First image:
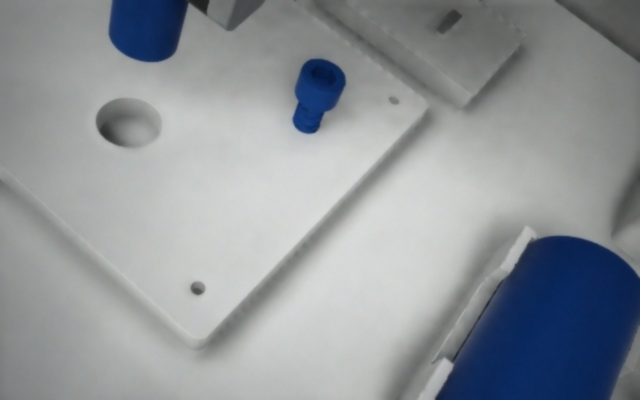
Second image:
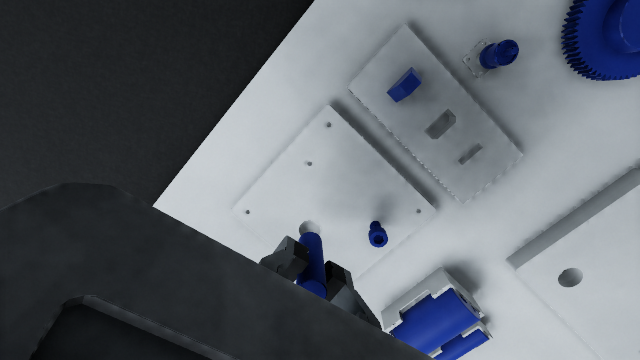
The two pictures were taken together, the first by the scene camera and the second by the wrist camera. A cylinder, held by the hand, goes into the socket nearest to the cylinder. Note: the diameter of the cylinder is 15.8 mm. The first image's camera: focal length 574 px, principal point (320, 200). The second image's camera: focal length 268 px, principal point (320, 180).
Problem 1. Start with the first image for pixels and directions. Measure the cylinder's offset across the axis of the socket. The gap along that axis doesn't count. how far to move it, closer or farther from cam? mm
closer, 4.8 mm
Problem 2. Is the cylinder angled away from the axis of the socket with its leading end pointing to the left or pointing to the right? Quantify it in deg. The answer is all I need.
left, 7°
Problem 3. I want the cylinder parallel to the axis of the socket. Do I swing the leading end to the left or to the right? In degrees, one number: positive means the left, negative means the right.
-7
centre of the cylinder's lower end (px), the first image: (143, 38)
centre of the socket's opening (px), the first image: (129, 121)
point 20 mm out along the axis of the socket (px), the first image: (129, 68)
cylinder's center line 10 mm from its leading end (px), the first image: (149, 5)
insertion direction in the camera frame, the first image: [-0.27, 0.52, 0.81]
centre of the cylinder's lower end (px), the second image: (310, 242)
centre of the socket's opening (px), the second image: (309, 230)
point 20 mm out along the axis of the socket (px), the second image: (306, 244)
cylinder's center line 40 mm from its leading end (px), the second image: (311, 281)
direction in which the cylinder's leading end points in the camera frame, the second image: [-0.05, -0.30, 0.95]
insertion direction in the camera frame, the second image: [0.07, -0.29, 0.95]
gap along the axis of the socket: 25.5 mm
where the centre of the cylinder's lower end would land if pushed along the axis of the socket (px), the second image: (313, 224)
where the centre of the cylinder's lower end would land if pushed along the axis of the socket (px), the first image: (142, 108)
